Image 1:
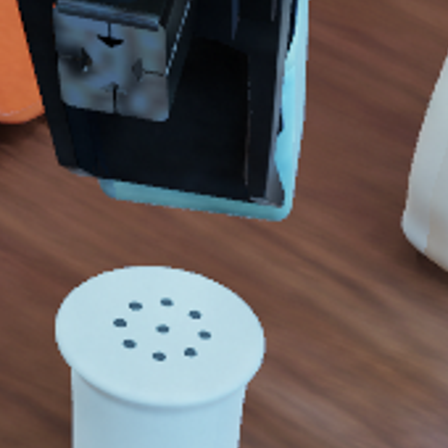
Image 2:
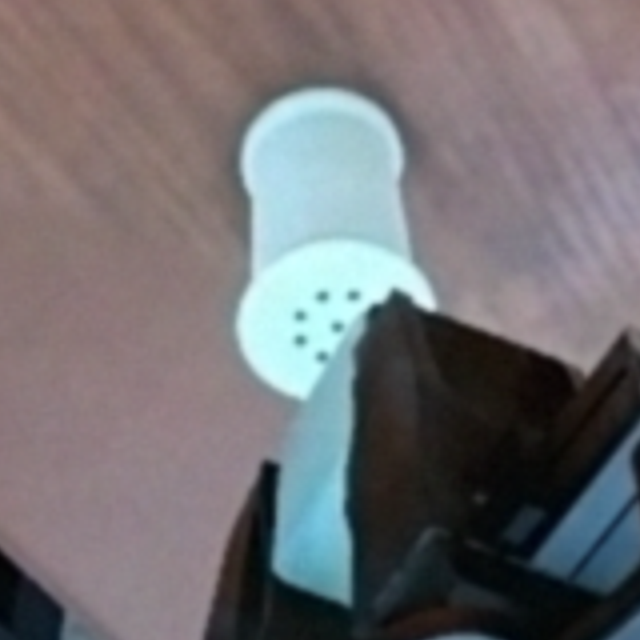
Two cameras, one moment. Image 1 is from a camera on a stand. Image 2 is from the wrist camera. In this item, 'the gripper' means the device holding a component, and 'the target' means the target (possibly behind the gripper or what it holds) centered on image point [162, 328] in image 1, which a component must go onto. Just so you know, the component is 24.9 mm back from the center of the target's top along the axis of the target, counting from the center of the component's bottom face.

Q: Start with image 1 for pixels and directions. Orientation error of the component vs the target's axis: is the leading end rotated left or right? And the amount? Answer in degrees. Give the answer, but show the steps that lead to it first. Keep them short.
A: Leading end at (206, 160)
10 mm back along its center line: (204, 99)
If it were straight, that would be at (210, 98)
The difference has a component of 5.9 px left
At about 7.82 px/mm, that's 5.9 / 7.82 = 0.8 mm
Its rear end leans asin(0.8 / 10) = 5° that way, so its leading end points right
Answer: 5° right
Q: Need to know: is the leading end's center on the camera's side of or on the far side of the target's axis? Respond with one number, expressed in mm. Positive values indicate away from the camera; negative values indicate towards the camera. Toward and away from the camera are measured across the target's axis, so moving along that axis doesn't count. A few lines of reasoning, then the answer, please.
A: Image 1: leading end at (206, 160), target at (162, 328)
Image 2: leading end at (404, 403), target at (337, 326)
Let g be the gap along the axis, d the offset away from image 1's camera, and s the offset to the right in image 1
s ≈ 4.4 mm
In image 1 it looks 24.1 mm out along the axis: 0.74 g + 0.67 d - 0.01 s = 24.1
In image 2 it looks 10.7 mm out along the axis: 0.61 g - 0.71 d + 0.33 s = 10.7
Solving: g = 25.0 mm, d = 8.4 mm
Answer: 8.4
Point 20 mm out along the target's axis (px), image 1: (168, 221)
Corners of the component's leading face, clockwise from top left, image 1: (127, 94), (303, 121), (288, 229), (98, 203)
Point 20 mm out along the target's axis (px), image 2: (346, 419)
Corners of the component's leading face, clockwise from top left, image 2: (360, 299), (533, 368), (444, 499), (277, 438)
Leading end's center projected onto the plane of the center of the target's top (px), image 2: (386, 289)
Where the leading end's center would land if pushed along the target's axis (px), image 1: (196, 294)
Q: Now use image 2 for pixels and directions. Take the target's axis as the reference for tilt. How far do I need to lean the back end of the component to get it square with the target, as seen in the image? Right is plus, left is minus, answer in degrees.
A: 5°
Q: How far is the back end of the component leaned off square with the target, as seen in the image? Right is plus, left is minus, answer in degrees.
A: -5°
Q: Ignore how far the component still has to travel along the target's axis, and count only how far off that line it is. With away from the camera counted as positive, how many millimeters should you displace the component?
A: 5.6 mm
